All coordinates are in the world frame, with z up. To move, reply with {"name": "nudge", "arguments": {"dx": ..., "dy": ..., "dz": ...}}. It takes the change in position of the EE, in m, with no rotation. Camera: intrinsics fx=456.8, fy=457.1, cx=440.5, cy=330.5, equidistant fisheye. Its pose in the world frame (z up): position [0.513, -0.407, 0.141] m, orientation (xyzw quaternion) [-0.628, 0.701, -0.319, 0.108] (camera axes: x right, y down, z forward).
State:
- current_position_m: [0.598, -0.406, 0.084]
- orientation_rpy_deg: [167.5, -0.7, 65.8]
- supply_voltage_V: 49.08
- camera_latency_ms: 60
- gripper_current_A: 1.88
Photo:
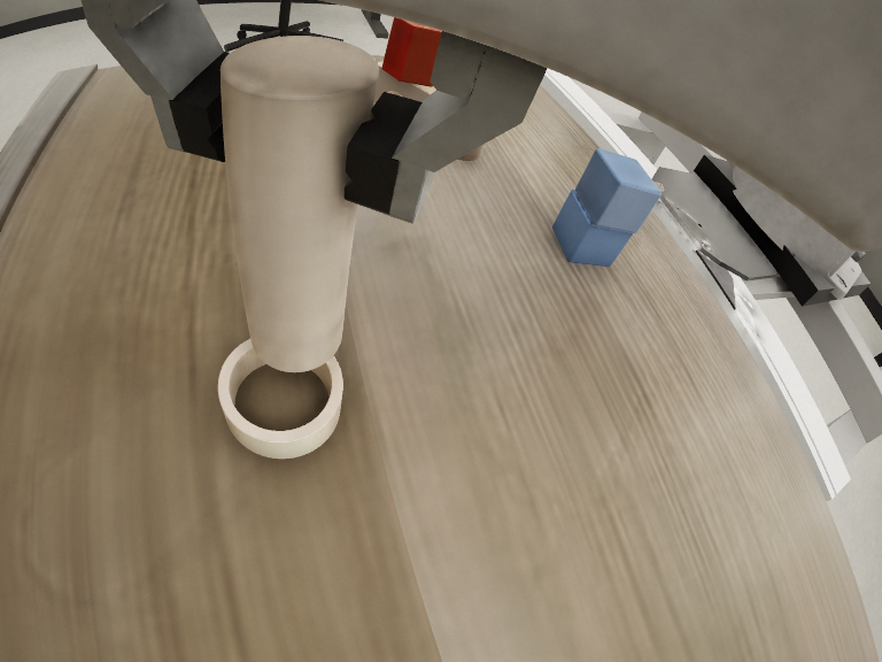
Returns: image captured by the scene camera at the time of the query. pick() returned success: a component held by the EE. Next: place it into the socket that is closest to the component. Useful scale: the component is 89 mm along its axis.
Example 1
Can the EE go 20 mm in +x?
{"name": "nudge", "arguments": {"dx": 0.020, "dy": 0.000, "dz": 0.000}}
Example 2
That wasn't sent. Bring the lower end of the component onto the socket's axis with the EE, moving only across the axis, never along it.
{"name": "nudge", "arguments": {"dx": -0.014, "dy": 0.005, "dz": 0.000}}
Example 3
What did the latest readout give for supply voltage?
49.08 V
